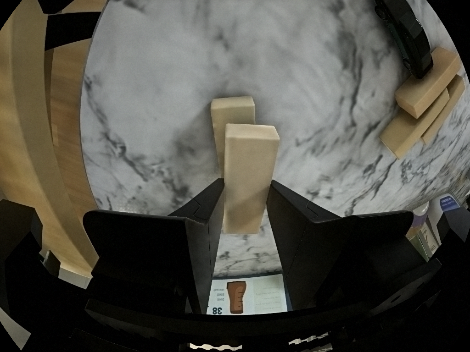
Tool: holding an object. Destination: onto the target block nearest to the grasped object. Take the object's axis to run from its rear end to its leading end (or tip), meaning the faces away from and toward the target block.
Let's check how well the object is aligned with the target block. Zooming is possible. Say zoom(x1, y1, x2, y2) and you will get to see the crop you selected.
zoom(150, 60, 330, 240)
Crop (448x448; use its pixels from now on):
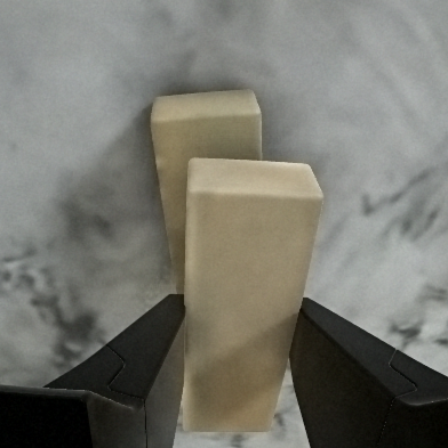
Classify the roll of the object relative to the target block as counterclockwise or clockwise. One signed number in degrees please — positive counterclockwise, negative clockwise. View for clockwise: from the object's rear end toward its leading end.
-7
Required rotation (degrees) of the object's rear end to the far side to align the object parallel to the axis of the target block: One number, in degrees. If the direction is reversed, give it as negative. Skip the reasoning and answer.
4
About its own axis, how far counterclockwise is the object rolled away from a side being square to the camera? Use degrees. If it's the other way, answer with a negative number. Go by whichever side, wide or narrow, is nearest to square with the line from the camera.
-9
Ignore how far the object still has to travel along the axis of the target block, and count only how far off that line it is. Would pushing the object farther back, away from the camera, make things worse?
Yes
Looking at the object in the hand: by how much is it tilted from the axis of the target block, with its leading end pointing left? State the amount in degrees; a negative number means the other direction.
-1
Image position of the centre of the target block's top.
(216, 249)
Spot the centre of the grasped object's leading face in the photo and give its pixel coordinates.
(235, 299)
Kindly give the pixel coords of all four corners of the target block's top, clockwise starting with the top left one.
(147, 119), (262, 109), (263, 339), (185, 345)
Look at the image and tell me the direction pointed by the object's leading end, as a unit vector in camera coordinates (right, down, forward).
[-0.02, -0.63, 0.77]
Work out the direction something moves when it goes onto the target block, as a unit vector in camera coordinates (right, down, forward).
[-0.04, -0.68, 0.73]
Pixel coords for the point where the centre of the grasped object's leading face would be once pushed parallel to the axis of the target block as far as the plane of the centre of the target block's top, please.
(232, 267)
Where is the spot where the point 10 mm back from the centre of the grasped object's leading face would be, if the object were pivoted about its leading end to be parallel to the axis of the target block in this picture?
(238, 329)
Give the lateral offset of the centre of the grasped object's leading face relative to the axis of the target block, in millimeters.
7.5
